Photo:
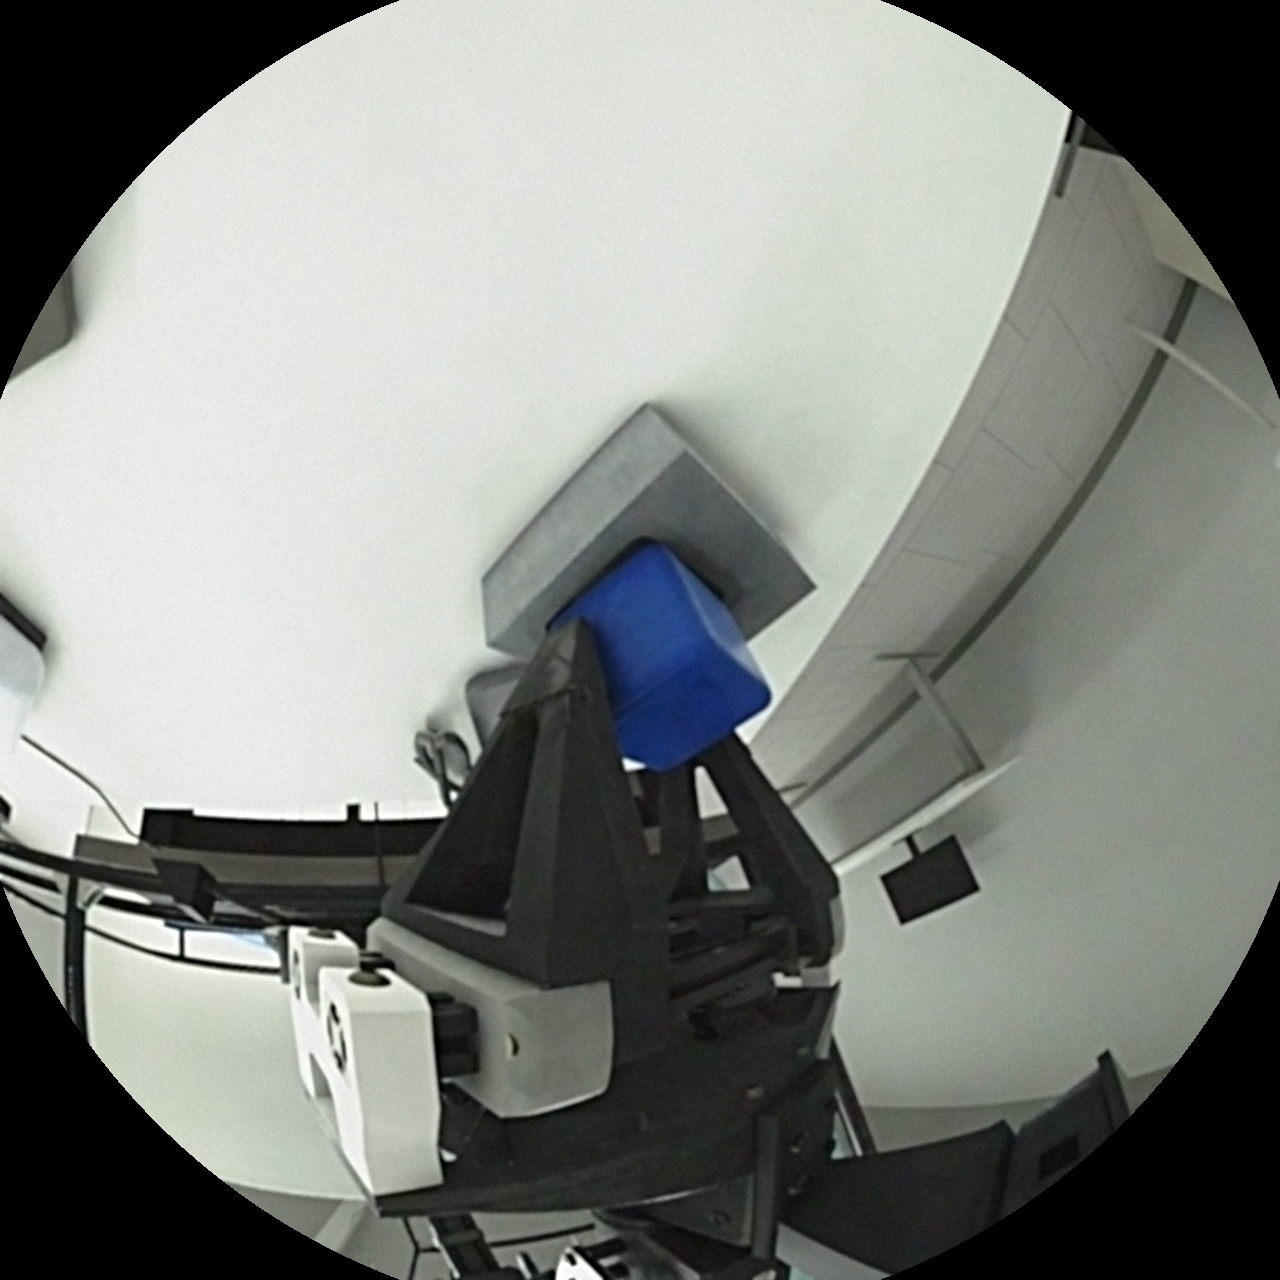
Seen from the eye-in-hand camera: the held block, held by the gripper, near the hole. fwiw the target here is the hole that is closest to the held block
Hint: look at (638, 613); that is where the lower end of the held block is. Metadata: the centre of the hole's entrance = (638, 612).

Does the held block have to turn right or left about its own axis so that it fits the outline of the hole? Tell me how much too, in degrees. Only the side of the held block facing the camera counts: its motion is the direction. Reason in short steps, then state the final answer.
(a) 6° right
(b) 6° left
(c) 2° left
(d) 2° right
Across its leading end, its midline runs from (590, 650) to (691, 573)
Matched to the hole, that would run from (594, 652) to (687, 570)
So it's rolled about 6° right
Answer: b

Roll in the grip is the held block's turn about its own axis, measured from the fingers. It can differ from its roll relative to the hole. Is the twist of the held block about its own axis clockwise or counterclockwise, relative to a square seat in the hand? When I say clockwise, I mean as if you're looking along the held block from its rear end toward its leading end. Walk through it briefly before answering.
Across its leading end, its midline runs from (590, 650) to (691, 573)
Square in the fingers, that would run from (595, 652) to (686, 570)
So it's rolled about 6° clockwise
Answer: clockwise

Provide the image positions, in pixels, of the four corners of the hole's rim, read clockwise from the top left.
(538, 630), (642, 530), (729, 595), (635, 671)

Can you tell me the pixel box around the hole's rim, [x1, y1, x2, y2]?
[538, 530, 729, 671]

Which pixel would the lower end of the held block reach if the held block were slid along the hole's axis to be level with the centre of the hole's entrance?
(638, 611)

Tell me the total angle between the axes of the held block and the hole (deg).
1°
